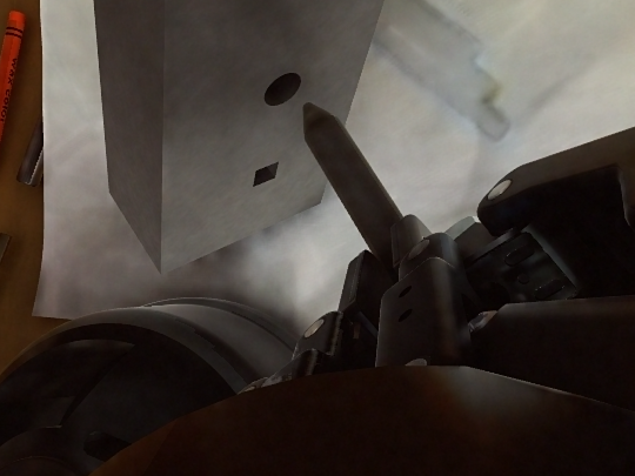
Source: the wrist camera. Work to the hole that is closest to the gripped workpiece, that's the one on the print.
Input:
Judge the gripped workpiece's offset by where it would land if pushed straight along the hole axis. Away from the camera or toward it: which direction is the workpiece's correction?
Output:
Toward the camera.
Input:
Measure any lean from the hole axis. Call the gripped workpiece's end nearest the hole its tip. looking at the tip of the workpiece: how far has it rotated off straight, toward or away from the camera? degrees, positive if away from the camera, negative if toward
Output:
+13°
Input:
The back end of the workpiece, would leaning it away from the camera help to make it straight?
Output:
Yes
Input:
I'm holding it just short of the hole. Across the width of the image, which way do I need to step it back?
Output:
To the left.
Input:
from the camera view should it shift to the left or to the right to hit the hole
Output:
to the left
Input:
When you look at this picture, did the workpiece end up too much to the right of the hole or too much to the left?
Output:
right
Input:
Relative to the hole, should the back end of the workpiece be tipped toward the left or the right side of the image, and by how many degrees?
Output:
Toward the right side, 5 degrees
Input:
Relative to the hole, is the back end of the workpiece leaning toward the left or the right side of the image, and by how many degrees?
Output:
Toward the left side, 5 degrees
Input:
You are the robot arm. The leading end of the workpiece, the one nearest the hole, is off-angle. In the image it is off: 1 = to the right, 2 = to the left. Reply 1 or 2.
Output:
1
